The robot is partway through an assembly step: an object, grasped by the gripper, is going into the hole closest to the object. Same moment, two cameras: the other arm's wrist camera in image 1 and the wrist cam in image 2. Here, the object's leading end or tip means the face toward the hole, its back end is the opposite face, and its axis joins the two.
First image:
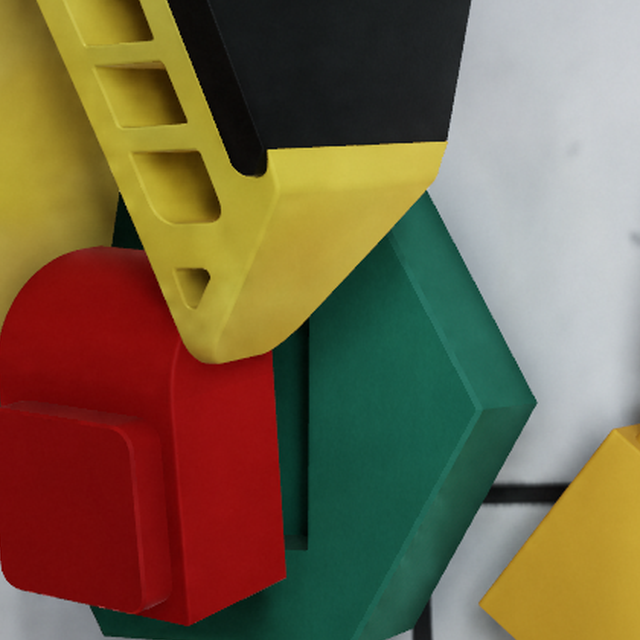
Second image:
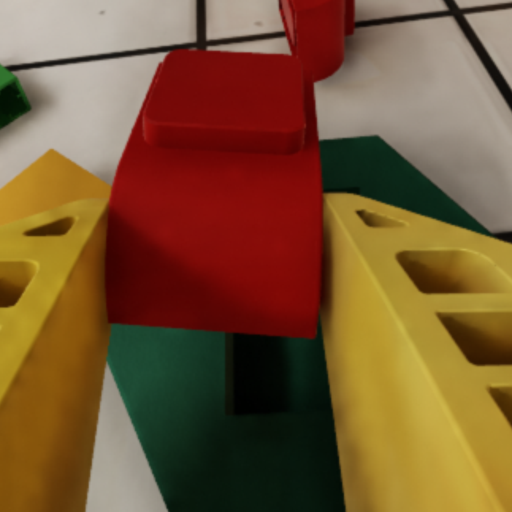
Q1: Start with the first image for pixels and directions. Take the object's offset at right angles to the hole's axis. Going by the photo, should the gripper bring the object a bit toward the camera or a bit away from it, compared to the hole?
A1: A bit away from the camera, 13.5 mm.
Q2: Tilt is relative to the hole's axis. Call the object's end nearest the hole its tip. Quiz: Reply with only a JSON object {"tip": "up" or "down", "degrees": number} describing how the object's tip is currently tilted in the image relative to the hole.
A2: {"tip": "up", "degrees": 10}
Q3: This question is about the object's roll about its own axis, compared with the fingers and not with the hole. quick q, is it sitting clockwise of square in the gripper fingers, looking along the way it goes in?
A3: yes
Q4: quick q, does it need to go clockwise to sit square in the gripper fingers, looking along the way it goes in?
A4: no
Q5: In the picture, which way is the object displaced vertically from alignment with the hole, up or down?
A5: Down
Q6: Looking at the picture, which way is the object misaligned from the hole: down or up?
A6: Down
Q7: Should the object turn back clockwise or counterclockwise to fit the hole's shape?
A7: counterclockwise
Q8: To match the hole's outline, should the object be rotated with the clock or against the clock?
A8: against
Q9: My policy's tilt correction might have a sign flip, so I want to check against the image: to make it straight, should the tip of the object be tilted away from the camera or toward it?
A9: The tip should be tilted away from the camera.
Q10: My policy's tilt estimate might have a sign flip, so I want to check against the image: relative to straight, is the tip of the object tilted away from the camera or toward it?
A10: The tip is tilted toward the camera.
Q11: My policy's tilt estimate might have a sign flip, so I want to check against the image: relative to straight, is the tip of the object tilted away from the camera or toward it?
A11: The tip is tilted toward the camera.
